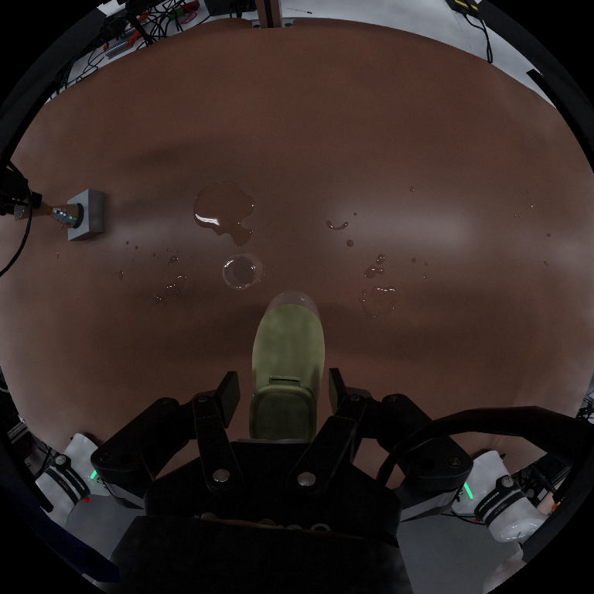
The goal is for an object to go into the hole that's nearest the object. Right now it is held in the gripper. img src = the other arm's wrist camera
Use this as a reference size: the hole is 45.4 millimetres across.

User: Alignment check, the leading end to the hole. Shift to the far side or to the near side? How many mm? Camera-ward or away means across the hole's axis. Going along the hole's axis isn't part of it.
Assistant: Hard to tell from this view: somewhere between 17 mm to the near side and 2 mm to the near side. I'd look again from closer, or from another side.
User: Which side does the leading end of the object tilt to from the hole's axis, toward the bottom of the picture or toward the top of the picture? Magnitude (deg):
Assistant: 6° down
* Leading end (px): (71, 215)
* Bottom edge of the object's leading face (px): (68, 228)
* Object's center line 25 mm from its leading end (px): (61, 213)
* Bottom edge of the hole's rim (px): (74, 228)
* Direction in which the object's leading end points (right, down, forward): [0.00, -0.08, 1.00]
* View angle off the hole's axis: 53°
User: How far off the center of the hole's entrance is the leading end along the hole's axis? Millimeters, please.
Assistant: Unclear from this far: probably 0 to 22 mm. A closer look would settle it.
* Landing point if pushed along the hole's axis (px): (75, 216)
